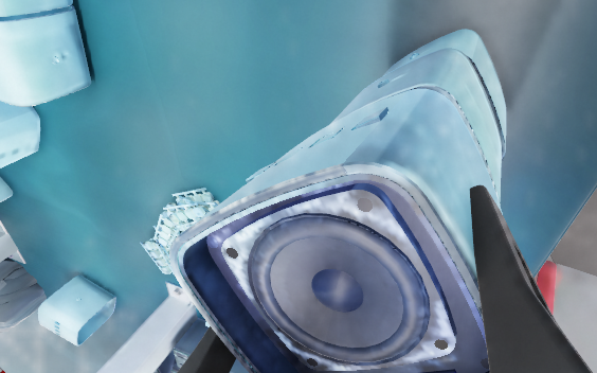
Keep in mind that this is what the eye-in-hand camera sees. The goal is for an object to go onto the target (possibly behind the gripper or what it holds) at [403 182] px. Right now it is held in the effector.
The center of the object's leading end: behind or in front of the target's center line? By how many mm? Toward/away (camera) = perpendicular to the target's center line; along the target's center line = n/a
8.2 mm in front
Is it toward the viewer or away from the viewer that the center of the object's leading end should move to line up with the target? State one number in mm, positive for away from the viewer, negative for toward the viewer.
8.2
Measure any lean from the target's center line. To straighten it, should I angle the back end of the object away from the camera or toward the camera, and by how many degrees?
Away from the camera, 6 degrees
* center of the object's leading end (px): [391, 206]
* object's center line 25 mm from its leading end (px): [373, 241]
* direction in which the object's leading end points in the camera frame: [0.29, -0.50, 0.81]
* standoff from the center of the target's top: 31.6 mm
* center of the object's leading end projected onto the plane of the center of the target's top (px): [407, 167]
